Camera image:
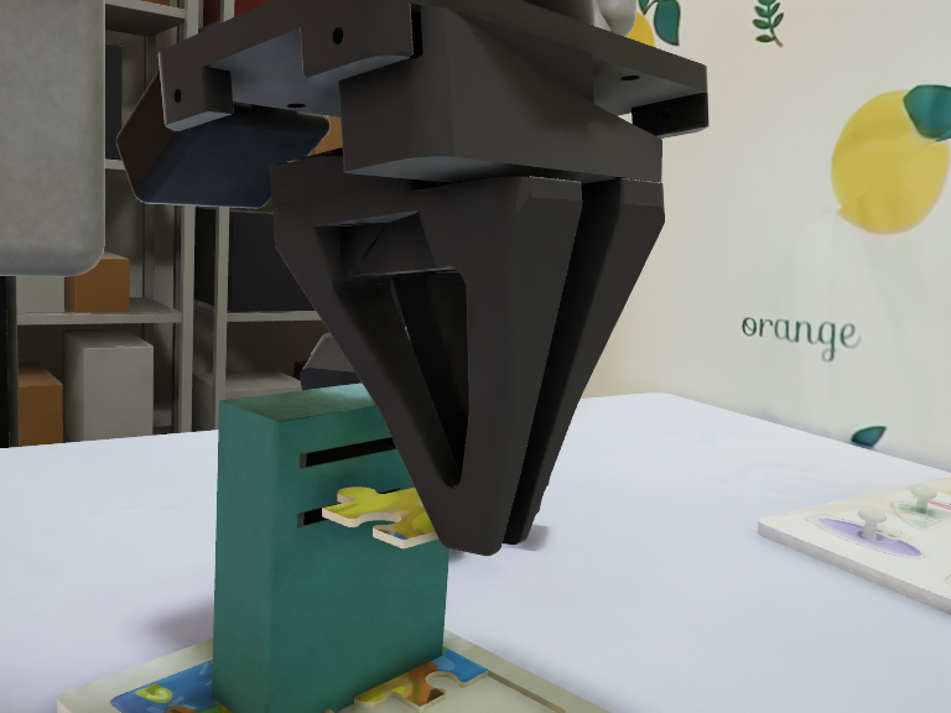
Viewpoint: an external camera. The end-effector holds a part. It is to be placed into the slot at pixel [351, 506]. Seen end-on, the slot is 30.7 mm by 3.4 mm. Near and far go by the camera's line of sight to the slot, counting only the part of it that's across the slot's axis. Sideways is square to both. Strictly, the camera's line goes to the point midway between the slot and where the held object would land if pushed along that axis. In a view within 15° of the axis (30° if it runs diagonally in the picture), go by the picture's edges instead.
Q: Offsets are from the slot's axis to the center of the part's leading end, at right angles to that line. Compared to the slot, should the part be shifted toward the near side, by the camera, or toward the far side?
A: Toward the far side, 8.0 mm.
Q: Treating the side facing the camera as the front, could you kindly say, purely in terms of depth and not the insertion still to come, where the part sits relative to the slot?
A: In front of it
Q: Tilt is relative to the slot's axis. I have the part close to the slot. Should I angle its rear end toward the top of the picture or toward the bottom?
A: Bottom
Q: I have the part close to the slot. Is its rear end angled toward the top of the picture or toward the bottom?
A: Top
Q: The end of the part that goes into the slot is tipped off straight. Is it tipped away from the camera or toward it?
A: away
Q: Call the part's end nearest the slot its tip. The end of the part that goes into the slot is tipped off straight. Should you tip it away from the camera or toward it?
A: toward
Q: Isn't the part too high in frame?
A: Yes
